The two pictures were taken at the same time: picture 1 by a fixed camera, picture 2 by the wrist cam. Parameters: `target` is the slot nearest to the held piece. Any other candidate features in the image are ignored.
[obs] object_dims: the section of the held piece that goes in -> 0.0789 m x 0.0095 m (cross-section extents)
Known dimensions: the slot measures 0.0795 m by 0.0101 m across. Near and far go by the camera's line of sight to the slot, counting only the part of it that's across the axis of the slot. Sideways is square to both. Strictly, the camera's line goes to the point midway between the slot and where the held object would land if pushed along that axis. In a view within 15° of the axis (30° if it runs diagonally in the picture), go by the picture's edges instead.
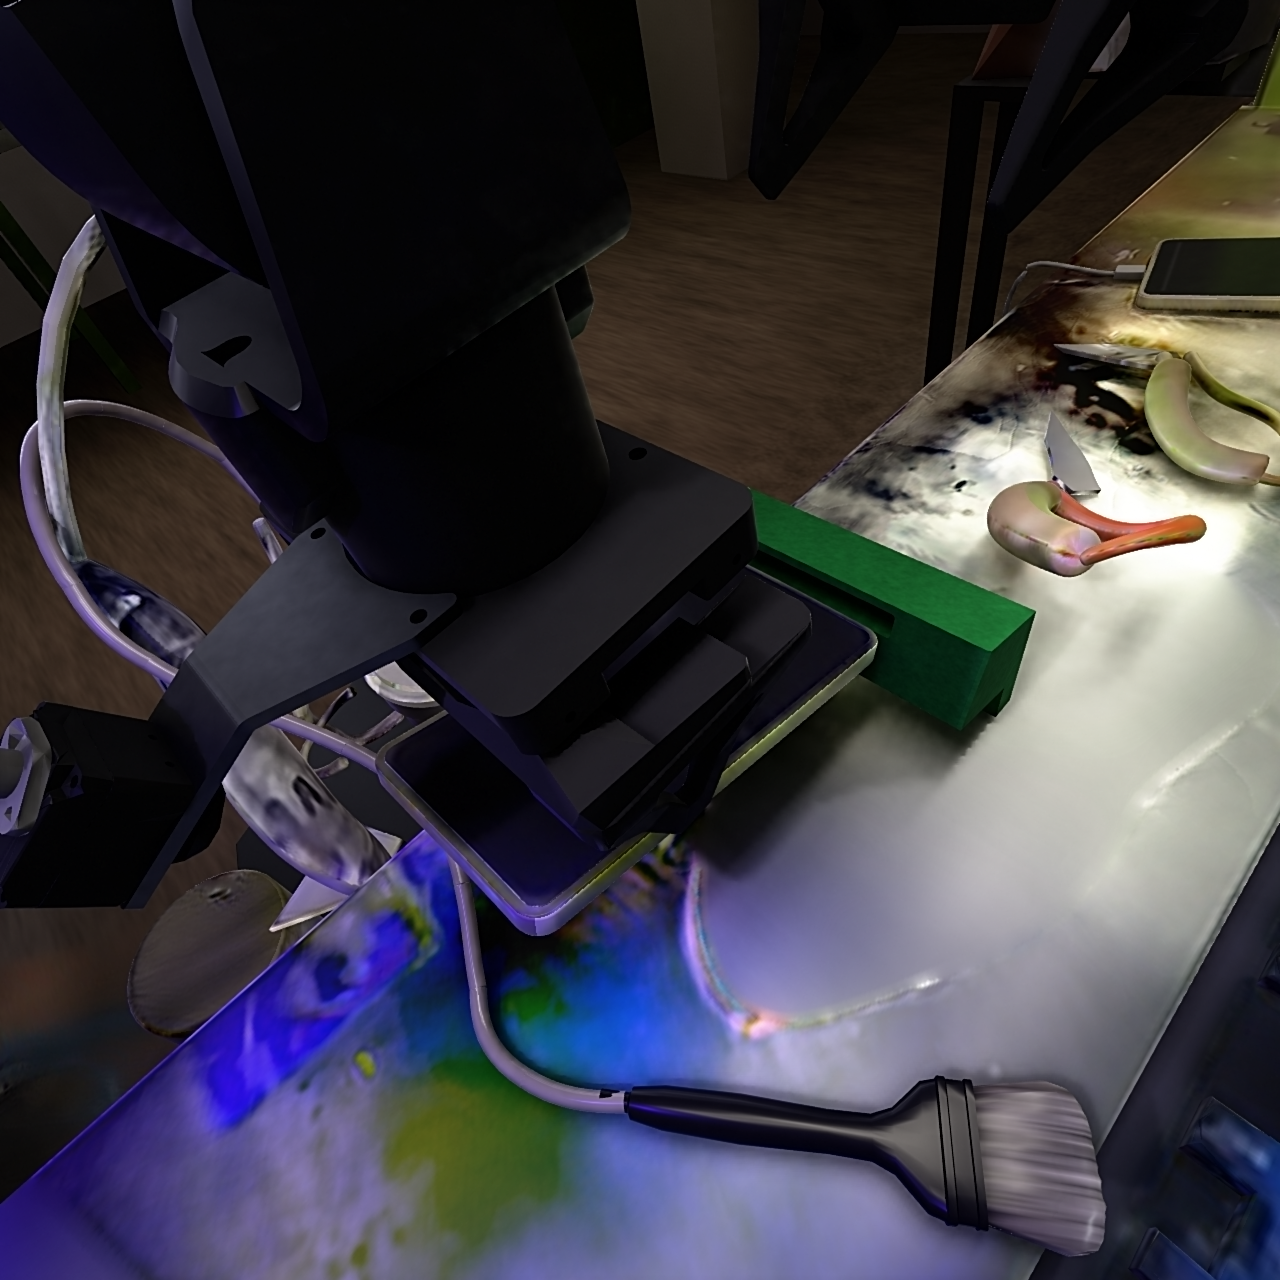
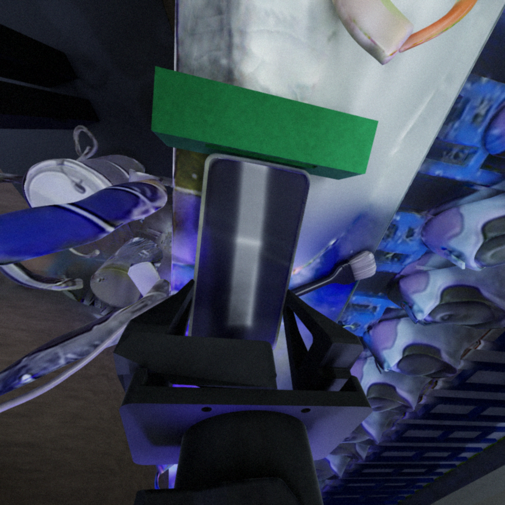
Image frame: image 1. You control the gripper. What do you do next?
Tilt the held piece's back end 2° up in the image and 2° closer to the camera, pivoting on its leading end. Move the held piece 4.3 mm up in the image and 4.6 mm closer to the camera. Then slide it straight in.
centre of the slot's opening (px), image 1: [801, 582]
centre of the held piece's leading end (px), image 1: [796, 598]
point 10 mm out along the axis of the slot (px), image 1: [785, 592]
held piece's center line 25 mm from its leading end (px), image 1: [756, 626]
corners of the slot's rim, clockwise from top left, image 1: [724, 533], [895, 616], [889, 639], [722, 554]
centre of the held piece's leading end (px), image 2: [261, 161]
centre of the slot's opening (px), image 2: [262, 156]
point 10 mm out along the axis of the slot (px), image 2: [260, 171]
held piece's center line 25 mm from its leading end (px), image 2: [255, 196]
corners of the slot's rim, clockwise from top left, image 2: [204, 143], [318, 166], [312, 168], [205, 147]
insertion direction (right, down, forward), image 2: [0.16, -0.97, -0.19]
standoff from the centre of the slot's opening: 1.9 mm
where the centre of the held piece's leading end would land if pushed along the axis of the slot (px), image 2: [261, 158]
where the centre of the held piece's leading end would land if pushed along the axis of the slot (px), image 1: [799, 596]
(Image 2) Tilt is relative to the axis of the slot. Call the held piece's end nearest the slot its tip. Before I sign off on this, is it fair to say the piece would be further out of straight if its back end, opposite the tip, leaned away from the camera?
Yes
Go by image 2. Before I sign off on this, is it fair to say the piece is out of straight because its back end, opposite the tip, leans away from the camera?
Yes
